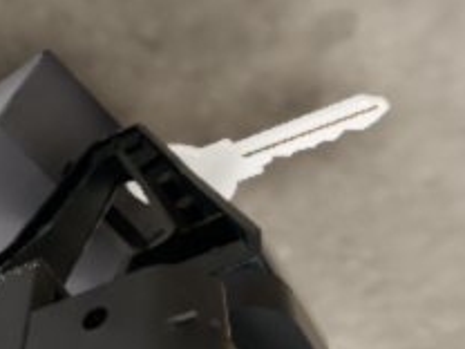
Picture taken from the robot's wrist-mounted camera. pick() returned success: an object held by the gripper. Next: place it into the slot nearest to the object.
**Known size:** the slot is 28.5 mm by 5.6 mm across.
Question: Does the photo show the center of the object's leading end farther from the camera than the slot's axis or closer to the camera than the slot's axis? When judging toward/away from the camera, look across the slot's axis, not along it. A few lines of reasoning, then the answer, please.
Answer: Leading end at (138, 195), slot at (106, 209)
Gap along the axis ≈ 4.7 mm
Pushed straight in, it lands at (124, 202)
Its miss has a component of 19.4 px farther from the camera
Scale that way ≈ 2.79 px/mm
Offset = 19.4 / 2.79 = 7.0 mm
So: farther
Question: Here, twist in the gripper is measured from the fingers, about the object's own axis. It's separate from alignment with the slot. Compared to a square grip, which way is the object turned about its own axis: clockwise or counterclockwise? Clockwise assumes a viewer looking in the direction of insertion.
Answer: counterclockwise
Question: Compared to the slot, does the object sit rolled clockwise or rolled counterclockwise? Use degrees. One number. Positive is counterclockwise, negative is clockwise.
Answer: 17
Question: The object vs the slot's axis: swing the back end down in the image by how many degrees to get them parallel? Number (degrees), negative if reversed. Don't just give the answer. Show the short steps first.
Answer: Leading end at (138, 195)
50 mm back along its center line: (328, 123)
If it were straight, that would be at (322, 108)
The difference has a component of 15.9 px down in the image
At about 5.29 px/mm, that's 15.9 / 5.29 = 3.0 mm
Its back end leans asin(3.0 / 50) = 3° that way, so its leading end points up in the image
So: -3
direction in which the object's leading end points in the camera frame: [-0.69, 0.36, 0.63]
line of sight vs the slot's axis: 49°
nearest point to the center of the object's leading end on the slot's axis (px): (120, 203)
